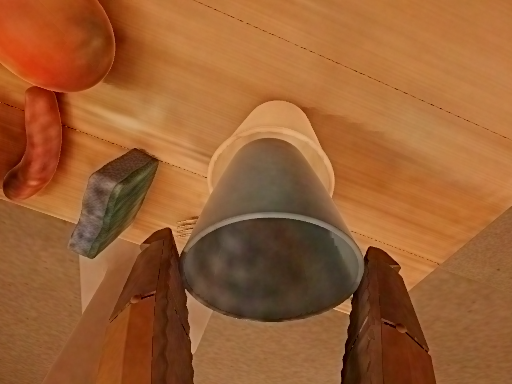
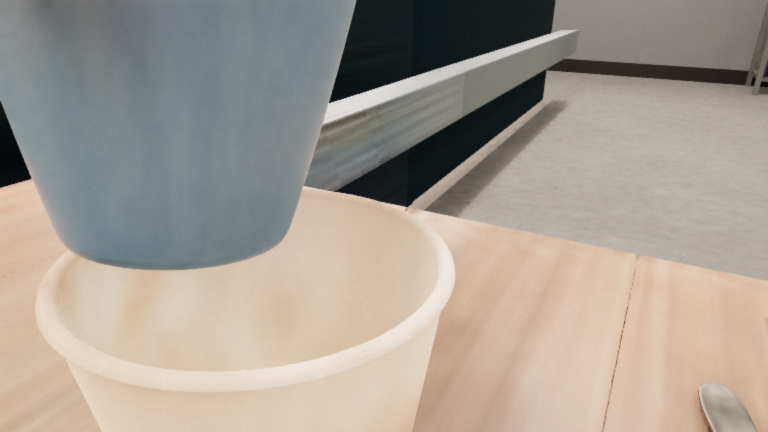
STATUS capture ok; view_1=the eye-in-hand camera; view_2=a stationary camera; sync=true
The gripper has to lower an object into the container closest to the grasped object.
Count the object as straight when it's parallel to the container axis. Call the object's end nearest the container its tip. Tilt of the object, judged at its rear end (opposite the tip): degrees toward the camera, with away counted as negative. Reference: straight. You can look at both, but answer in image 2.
-3°
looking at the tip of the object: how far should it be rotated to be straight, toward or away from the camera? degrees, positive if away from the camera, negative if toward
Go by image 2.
+3°
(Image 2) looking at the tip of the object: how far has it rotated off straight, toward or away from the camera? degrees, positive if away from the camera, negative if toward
-3°
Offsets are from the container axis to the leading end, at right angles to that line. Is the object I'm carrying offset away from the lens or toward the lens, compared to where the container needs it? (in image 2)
It's offset away from the lens.
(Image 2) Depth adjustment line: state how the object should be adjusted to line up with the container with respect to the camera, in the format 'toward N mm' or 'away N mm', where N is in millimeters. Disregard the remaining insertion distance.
toward 7 mm
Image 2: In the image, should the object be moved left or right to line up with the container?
Right
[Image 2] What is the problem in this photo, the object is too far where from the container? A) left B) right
A
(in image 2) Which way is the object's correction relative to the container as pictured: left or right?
Right
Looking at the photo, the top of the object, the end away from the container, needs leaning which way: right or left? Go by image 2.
left
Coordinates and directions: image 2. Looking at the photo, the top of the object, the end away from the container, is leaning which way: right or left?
right
